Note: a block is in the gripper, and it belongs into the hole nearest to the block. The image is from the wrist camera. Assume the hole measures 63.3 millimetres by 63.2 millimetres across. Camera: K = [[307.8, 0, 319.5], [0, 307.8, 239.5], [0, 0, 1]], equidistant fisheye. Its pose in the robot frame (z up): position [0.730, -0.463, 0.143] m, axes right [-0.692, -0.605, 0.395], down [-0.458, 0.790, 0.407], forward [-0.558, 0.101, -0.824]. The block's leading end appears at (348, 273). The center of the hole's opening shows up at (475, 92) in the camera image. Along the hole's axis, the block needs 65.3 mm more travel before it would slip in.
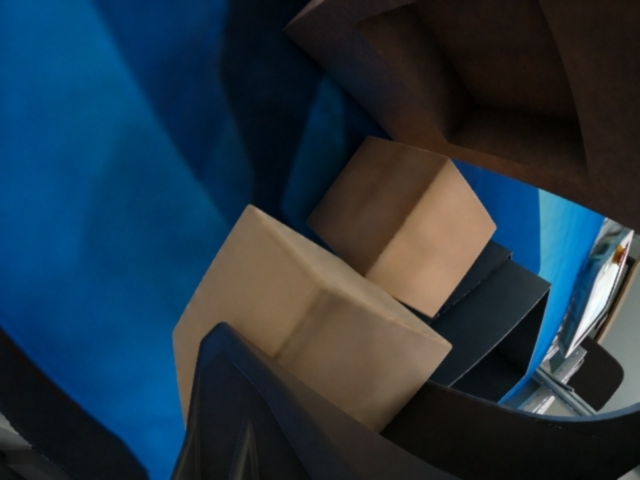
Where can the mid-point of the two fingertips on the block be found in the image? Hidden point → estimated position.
(301, 353)

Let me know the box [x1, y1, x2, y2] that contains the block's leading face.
[248, 202, 454, 346]

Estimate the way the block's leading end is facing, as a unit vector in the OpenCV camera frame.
[0.56, -0.83, -0.06]

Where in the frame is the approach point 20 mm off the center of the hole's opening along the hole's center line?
(440, 141)

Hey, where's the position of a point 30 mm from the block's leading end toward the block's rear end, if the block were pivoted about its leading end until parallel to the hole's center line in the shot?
(292, 342)

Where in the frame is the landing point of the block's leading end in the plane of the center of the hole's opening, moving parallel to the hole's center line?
(465, 117)

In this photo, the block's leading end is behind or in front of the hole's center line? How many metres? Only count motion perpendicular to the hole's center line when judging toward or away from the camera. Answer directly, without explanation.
Behind, 0.0167 m

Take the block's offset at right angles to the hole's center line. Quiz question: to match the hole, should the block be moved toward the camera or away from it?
Toward it

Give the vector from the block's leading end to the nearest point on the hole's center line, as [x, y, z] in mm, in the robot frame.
[12.5, 0.0, 11.3]

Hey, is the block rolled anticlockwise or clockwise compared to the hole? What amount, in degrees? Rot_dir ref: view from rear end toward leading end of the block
Clockwise, 1°

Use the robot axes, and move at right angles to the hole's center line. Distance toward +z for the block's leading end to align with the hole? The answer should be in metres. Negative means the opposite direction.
0.0113

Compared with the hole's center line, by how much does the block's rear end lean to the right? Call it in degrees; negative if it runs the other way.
4

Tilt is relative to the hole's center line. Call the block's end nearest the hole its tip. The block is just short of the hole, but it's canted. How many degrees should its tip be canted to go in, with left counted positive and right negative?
-4°

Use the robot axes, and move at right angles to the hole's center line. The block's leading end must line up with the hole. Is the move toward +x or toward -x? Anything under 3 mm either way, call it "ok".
+x

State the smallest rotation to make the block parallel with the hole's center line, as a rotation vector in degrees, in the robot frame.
[-4, 0, -1]

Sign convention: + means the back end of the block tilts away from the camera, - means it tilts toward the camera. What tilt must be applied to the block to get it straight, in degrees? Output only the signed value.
+2
